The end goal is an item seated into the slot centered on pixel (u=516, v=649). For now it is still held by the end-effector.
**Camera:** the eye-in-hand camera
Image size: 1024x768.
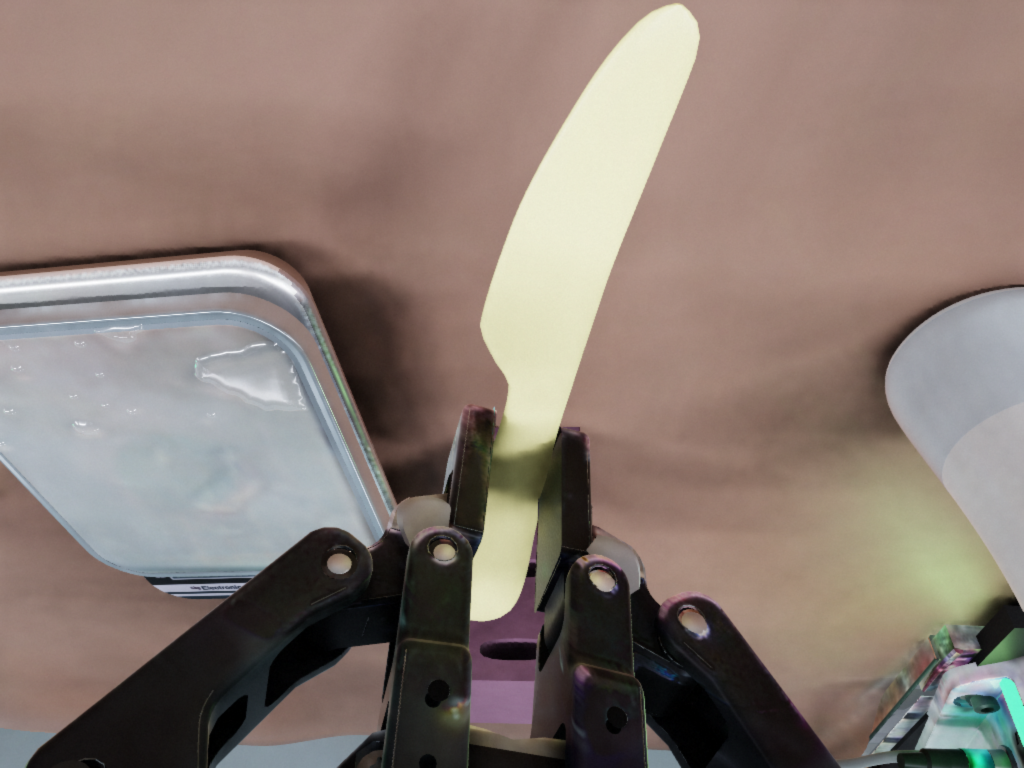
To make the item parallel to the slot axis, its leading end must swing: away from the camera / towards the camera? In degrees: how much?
Away, 1.3°
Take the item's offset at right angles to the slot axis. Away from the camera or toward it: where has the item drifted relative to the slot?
Away from it
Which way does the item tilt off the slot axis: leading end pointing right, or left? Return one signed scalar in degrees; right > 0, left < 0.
-15.6
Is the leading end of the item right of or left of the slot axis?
Left
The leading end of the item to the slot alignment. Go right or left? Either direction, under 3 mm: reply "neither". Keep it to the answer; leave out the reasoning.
Right
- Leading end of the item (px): (472, 617)
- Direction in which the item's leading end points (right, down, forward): [-0.21, 0.75, 0.63]
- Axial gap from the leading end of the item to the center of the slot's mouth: 21.1 mm
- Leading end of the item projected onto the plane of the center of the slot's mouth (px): (478, 649)
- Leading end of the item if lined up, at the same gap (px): (513, 616)
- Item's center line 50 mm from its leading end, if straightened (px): (453, 519)
